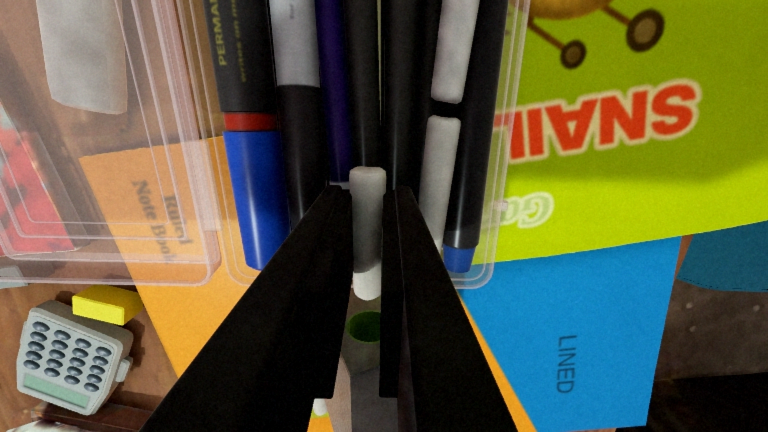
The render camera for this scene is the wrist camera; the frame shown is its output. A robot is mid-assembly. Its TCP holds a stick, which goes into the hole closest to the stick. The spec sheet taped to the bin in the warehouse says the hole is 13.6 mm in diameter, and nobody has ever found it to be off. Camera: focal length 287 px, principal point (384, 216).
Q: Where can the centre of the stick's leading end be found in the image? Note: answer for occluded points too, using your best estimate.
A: (368, 292)

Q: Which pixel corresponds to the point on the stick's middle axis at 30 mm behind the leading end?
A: (368, 194)

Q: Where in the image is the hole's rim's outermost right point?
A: (393, 325)

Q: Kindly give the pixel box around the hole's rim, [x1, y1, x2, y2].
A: [347, 311, 392, 341]

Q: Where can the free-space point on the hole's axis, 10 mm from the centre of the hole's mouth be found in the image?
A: (370, 296)

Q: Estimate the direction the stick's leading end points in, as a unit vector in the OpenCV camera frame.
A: [-0.02, 0.93, 0.37]

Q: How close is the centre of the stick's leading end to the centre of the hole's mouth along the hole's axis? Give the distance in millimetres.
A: 11.1 mm

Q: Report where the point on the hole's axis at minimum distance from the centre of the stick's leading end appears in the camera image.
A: (370, 293)

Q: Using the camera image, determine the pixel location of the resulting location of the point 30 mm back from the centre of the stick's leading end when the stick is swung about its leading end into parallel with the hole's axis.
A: (367, 192)

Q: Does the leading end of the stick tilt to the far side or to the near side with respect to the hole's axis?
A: far side

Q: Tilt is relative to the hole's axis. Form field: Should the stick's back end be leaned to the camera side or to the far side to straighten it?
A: The back end should be leaned 4° to the far side.

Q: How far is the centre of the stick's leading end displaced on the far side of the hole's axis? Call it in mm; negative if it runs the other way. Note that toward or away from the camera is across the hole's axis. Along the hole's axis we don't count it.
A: 0.4

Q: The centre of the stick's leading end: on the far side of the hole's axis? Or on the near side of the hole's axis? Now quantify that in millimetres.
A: far side, 0.4 mm
